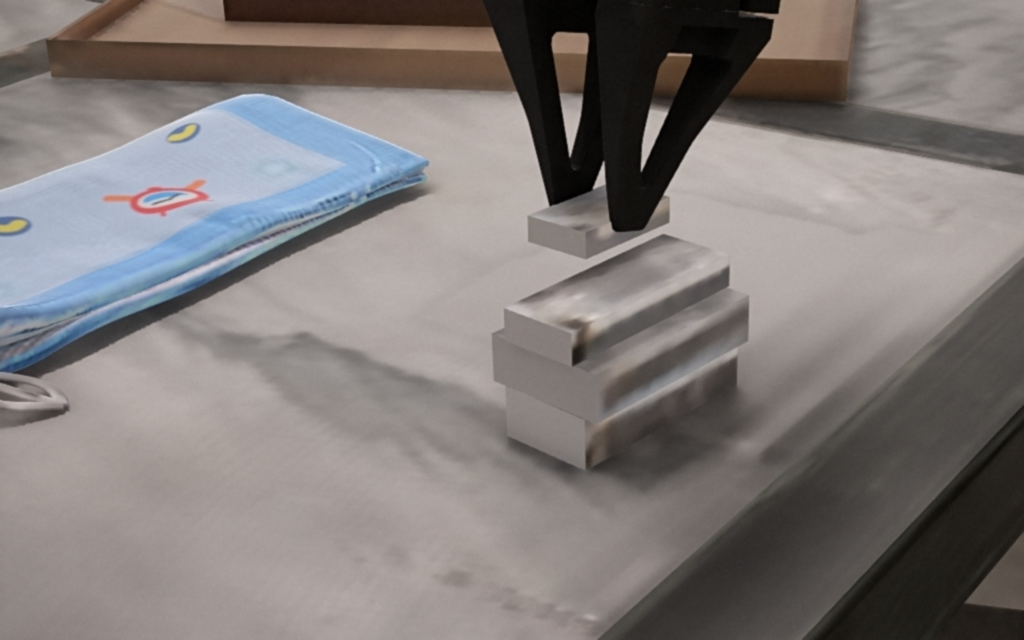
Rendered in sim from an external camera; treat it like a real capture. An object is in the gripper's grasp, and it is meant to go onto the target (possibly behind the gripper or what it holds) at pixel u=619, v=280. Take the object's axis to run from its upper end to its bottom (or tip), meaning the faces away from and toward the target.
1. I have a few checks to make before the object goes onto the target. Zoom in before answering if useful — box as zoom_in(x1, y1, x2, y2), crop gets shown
zoom_in(310, 40, 760, 490)
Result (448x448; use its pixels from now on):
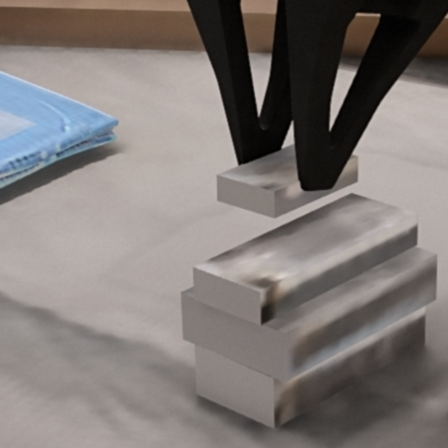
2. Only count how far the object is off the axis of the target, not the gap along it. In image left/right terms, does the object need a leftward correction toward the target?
No
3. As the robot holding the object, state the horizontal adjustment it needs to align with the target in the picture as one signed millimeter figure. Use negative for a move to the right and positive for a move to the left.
-6.5 mm
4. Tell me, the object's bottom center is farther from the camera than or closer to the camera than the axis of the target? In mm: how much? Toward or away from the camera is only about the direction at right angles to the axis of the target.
11.4 mm farther
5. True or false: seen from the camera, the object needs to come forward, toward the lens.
True
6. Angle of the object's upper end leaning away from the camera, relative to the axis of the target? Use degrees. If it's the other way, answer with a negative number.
+2
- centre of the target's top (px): (308, 239)
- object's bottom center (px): (288, 191)
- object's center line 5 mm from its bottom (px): (288, 177)
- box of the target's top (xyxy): [191, 192, 419, 292]
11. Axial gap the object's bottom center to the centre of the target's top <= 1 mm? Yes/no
no
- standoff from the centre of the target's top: 12.5 mm
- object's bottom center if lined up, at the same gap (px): (308, 204)
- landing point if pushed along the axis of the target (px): (288, 225)
